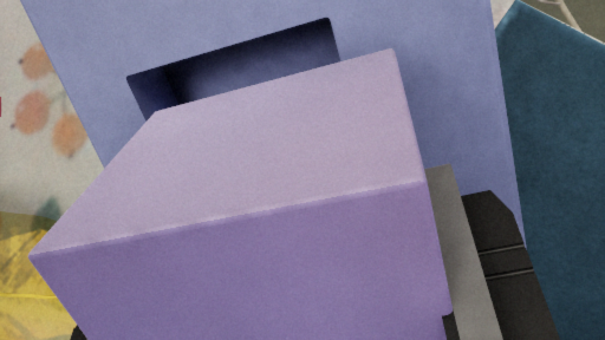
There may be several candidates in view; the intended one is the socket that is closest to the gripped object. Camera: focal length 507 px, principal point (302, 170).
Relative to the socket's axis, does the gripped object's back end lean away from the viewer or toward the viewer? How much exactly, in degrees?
4 degrees away
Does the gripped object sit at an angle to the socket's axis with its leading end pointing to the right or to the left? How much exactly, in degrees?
2 degrees left
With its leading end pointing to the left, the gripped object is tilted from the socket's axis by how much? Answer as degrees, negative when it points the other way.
2
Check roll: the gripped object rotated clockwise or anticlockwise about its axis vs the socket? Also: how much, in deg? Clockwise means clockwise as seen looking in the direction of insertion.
0 degrees
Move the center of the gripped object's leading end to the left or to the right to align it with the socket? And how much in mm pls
13.7 mm left
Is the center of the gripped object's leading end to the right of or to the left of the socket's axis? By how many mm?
13.7 mm right
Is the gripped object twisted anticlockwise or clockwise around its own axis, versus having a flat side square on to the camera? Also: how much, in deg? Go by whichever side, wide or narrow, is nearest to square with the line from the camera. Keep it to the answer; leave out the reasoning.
25 degrees anticlockwise
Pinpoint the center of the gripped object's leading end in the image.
(303, 184)
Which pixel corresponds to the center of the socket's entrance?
(257, 145)
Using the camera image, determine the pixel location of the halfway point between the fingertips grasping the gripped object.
(290, 245)
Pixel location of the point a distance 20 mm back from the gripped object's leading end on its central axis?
(295, 237)
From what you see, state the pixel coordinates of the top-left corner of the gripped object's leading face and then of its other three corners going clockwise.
(154, 110), (393, 46), (438, 250), (237, 286)
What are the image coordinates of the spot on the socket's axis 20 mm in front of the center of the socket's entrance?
(242, 178)
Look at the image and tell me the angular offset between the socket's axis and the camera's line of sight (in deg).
25
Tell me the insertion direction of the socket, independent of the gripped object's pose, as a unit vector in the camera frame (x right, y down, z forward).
[0.09, -0.43, 0.90]
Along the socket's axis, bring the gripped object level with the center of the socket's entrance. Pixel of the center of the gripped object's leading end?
(309, 152)
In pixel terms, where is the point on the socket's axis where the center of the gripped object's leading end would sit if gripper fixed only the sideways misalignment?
(243, 175)
